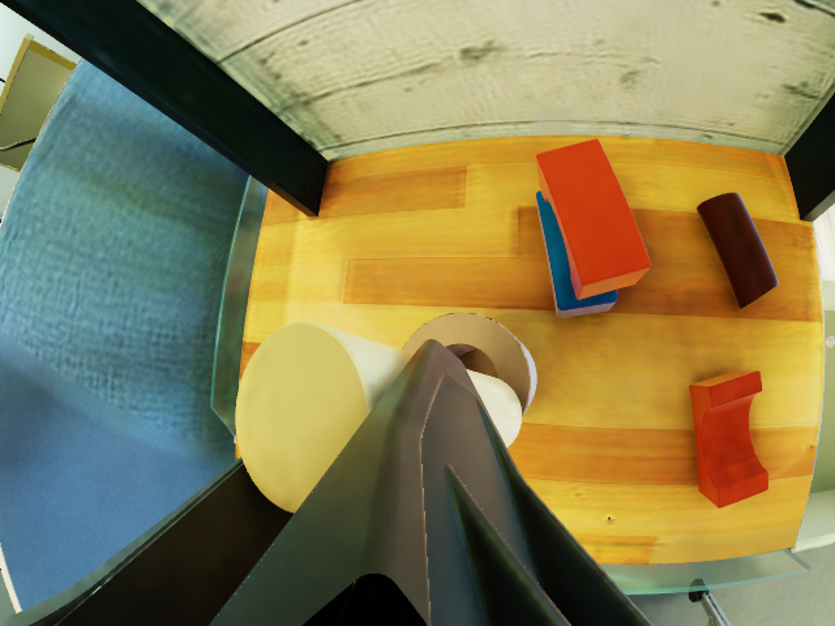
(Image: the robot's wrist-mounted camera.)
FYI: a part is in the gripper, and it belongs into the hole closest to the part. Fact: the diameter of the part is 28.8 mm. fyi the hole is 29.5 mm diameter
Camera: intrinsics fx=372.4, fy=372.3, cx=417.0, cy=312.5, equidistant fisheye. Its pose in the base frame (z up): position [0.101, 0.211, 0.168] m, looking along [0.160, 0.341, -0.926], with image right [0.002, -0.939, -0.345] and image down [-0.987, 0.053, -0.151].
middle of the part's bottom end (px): (482, 416)
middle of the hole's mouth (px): (458, 382)
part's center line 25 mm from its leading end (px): (456, 417)
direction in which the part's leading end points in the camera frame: [0.46, 0.24, 0.85]
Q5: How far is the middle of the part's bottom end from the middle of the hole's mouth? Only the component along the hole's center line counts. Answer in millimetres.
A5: Hard to tell from nearly end-on: roughly 2 to 17 mm. A look from the side would settle it.
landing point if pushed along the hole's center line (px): (485, 414)
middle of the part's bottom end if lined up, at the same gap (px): (455, 383)
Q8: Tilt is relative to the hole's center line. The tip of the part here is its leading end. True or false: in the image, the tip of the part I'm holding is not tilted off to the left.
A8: True
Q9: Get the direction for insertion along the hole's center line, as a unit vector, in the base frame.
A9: [0.00, 0.00, -1.00]
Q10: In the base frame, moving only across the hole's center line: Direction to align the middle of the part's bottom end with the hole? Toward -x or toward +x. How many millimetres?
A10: 11.8 mm +x
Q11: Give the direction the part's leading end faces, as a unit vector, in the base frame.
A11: [-0.10, -0.13, -0.99]
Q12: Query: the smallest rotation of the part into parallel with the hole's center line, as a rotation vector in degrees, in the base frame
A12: [8, -6, 0]
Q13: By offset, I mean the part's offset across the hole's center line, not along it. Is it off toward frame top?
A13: No
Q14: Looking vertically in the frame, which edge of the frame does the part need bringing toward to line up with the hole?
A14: The top edge
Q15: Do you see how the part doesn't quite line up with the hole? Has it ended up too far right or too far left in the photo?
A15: It's ended up too far right.
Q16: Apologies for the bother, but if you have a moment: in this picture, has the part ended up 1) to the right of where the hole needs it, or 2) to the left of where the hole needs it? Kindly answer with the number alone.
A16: 1
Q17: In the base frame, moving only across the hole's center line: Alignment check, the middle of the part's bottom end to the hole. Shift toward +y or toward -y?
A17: +y
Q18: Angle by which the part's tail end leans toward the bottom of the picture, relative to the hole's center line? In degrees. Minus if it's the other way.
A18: -5.6
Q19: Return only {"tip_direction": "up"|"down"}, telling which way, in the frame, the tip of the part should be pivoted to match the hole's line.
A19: {"tip_direction": "up"}
